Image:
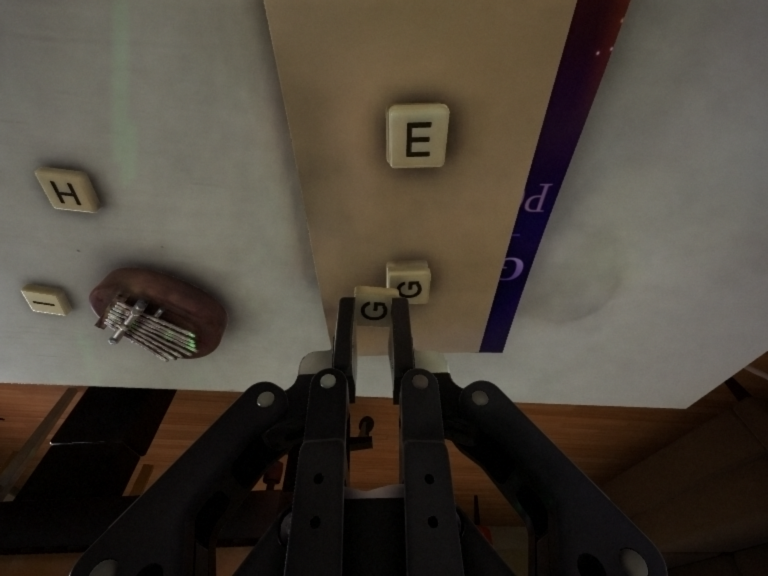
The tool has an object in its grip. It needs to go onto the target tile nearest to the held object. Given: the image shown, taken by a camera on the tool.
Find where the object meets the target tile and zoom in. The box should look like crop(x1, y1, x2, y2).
crop(270, 180, 480, 390)
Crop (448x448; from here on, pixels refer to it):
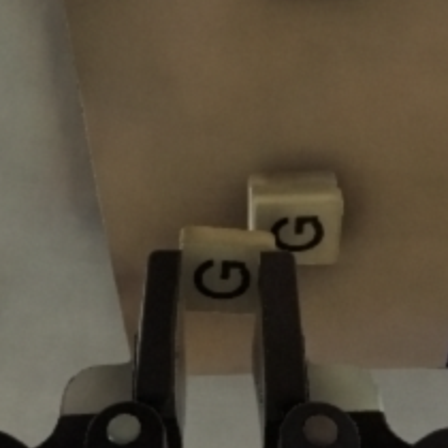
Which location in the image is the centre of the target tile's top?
(297, 235)
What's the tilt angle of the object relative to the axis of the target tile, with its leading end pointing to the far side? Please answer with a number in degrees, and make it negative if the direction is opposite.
6
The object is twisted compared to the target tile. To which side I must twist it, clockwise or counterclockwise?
Counterclockwise
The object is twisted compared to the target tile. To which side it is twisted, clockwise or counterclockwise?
Clockwise
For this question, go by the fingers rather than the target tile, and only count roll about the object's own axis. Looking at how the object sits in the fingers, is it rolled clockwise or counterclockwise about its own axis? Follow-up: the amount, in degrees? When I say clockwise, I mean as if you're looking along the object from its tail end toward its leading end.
Clockwise, 6°
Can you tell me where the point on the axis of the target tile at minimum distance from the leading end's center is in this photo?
(300, 263)
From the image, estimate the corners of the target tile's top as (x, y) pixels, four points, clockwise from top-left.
(253, 202), (345, 200), (338, 265), (253, 268)
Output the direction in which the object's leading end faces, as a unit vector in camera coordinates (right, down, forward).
[-0.02, -0.58, 0.81]
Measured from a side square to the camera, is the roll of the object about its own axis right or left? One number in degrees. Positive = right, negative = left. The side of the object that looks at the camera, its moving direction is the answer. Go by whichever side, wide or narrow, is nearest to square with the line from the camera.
6
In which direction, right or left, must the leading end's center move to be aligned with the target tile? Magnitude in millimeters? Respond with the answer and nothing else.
Right, 16 mm
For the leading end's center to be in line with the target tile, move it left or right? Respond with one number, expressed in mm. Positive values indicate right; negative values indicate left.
16
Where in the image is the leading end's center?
(224, 264)
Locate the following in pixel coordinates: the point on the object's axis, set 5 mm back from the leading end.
(224, 280)
